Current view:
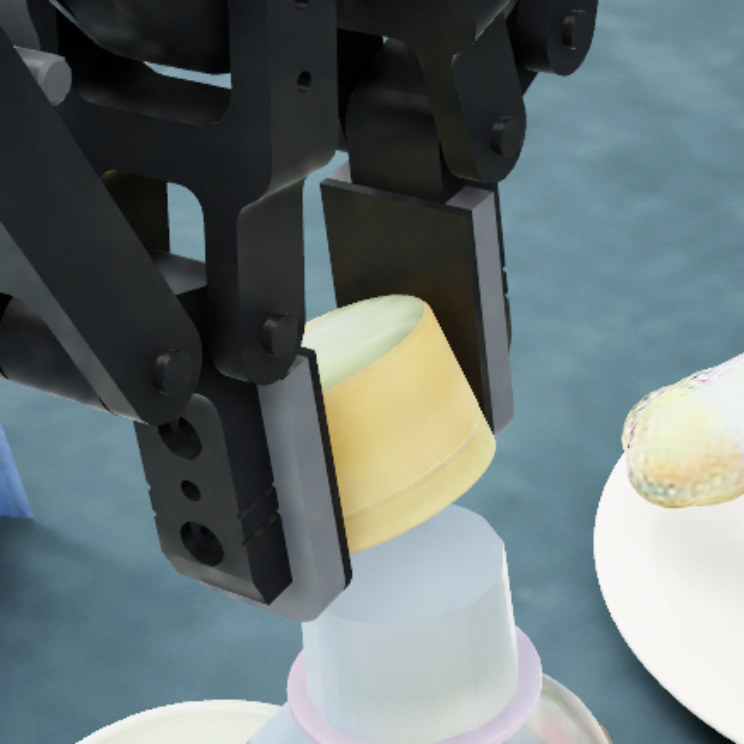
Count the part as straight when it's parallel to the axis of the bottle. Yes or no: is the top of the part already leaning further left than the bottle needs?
yes
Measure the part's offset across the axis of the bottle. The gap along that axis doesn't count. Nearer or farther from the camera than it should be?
farther
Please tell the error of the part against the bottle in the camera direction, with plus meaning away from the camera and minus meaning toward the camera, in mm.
+1.7 mm
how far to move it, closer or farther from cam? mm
closer, 1.7 mm
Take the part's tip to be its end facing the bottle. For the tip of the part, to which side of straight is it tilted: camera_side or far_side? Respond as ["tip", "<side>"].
["tip", "camera_side"]
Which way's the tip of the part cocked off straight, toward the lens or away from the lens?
Toward
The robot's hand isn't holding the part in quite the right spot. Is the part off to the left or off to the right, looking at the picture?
It's off to the left.
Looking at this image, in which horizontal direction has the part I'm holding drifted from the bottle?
To the left.
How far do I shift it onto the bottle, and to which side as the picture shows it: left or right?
1.4 mm to the right
